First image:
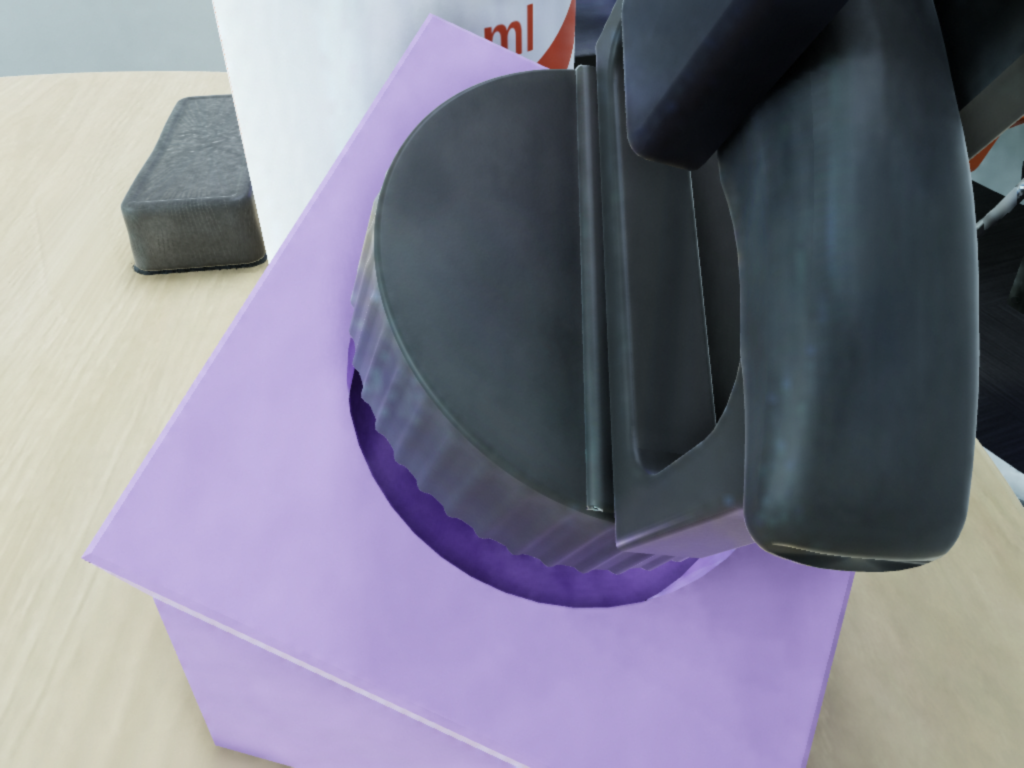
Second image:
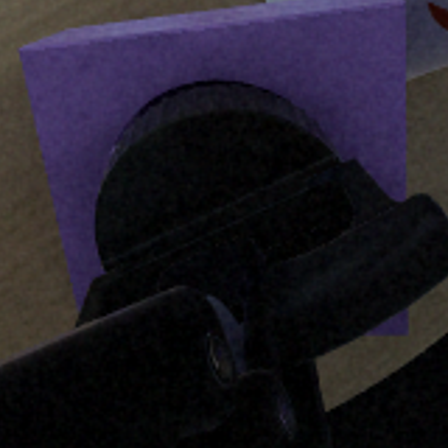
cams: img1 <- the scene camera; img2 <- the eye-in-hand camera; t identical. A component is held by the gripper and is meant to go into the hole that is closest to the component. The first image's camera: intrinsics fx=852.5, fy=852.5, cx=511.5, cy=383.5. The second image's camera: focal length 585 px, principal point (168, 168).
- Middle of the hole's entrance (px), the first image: (577, 374)
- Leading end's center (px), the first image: (580, 345)
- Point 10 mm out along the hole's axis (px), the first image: (594, 349)
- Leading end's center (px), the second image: (222, 197)
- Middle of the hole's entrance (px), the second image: (219, 195)
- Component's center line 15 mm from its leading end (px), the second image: (224, 224)
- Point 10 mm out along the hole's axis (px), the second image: (215, 209)
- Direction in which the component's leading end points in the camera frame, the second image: [0.05, -0.43, 0.90]
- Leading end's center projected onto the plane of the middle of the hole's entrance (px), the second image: (224, 189)
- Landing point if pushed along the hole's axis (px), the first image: (571, 360)

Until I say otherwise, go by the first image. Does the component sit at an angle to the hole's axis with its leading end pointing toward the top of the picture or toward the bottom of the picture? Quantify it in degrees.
5° down

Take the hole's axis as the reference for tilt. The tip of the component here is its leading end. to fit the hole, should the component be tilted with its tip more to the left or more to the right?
right

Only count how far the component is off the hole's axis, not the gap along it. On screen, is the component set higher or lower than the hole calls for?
higher

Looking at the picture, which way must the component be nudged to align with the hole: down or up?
Down

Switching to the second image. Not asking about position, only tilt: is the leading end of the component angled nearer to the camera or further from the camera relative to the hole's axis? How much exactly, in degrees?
2° nearer

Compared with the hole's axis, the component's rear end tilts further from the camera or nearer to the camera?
Further
